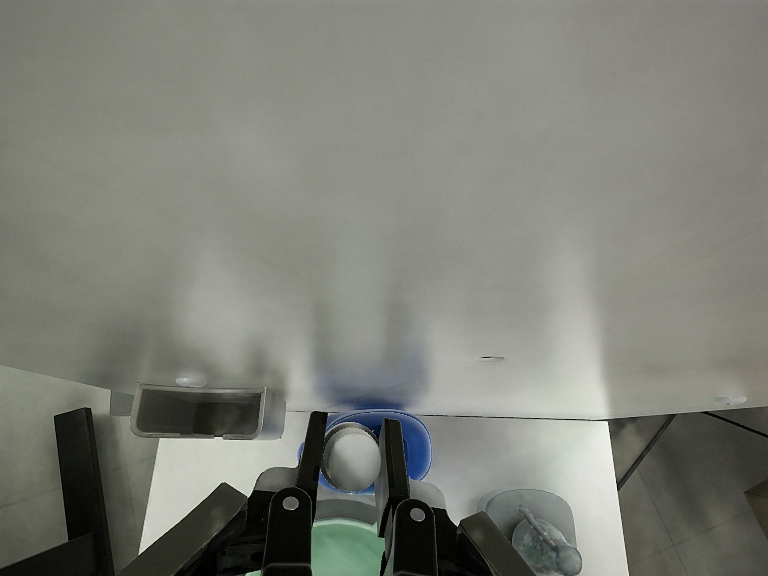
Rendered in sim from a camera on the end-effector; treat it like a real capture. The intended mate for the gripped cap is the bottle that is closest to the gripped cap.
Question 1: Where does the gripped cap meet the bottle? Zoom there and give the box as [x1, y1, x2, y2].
[240, 340, 430, 530]
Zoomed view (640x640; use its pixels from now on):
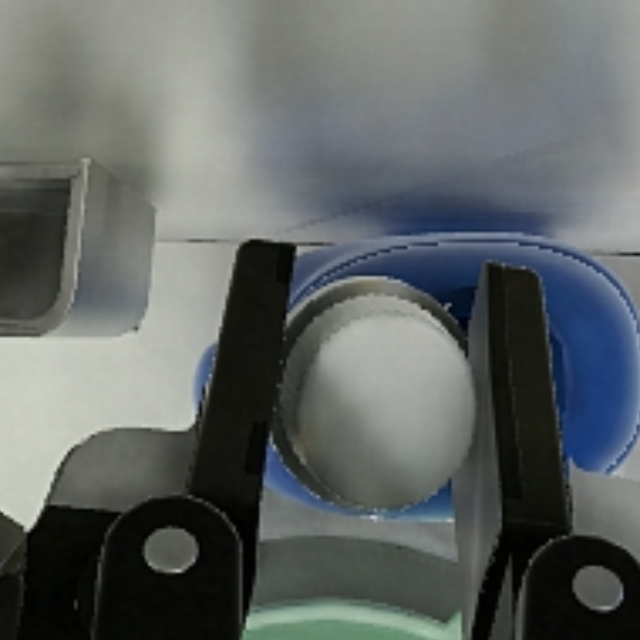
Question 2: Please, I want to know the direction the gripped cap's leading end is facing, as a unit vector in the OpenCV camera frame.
[-0.16, 0.27, 0.95]
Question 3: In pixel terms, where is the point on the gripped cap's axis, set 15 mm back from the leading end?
x=377, y=399
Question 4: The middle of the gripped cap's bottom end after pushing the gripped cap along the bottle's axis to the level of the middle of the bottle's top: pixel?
x=365, y=386
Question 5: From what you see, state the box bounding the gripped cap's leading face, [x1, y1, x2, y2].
[261, 276, 469, 501]
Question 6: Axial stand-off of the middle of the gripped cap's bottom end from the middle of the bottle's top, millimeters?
Can't tell exactly from nearly end-on: roughly 0 to 12 mm. A side view would help.
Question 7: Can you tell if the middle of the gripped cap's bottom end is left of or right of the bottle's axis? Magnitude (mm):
14.9 mm left
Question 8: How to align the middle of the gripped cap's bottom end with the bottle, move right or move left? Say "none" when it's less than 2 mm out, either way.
Right
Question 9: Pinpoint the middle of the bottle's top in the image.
x=488, y=382
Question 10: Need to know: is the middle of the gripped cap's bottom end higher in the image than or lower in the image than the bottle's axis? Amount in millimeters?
0.5 mm lower
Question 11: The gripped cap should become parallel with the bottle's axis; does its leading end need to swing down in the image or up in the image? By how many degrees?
3 degrees down
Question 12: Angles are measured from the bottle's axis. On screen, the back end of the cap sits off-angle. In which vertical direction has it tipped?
Down
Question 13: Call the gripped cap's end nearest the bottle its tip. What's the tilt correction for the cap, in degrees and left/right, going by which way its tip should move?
4° right
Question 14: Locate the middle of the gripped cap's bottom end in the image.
x=366, y=386
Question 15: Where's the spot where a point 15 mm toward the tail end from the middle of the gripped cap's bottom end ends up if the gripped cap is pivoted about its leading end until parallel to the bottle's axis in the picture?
x=369, y=390
